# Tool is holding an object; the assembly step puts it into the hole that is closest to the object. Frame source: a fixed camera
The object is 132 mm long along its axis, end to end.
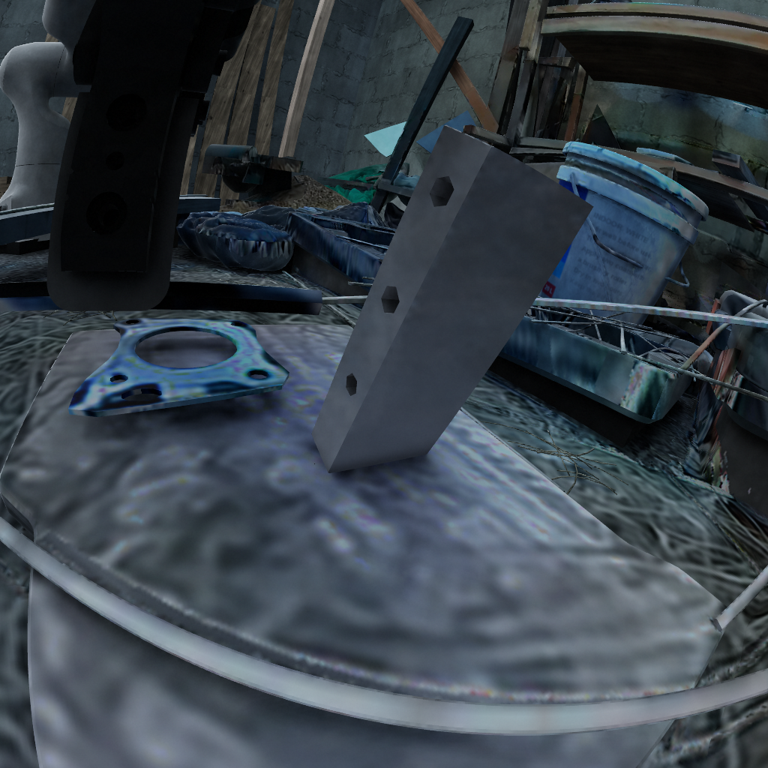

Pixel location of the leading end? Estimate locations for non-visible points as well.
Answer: (317, 302)
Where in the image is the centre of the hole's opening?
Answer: (390, 300)
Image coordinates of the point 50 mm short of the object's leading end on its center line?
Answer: (73, 294)
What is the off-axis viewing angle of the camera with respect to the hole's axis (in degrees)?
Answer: 55°
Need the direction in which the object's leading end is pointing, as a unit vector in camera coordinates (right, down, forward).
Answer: [0.85, -0.02, 0.53]
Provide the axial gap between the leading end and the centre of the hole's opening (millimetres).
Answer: 18.0 mm
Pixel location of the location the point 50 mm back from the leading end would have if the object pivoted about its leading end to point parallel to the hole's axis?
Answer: (70, 301)
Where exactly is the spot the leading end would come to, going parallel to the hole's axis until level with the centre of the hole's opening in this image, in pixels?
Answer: (387, 306)
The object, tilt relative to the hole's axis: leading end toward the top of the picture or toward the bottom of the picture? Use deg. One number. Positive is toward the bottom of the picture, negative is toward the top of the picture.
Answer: 1
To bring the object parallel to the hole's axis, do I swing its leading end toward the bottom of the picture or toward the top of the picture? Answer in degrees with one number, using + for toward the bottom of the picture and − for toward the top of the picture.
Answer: -1
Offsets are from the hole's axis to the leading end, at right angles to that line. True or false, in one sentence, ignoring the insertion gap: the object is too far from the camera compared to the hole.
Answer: True, it is too far from the camera.
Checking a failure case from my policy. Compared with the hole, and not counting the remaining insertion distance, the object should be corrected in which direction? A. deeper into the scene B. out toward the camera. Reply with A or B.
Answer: B
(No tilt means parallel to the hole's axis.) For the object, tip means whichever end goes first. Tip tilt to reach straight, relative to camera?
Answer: 3° away from the camera.
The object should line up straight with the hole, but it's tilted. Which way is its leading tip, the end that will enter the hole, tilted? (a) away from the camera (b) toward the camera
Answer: b
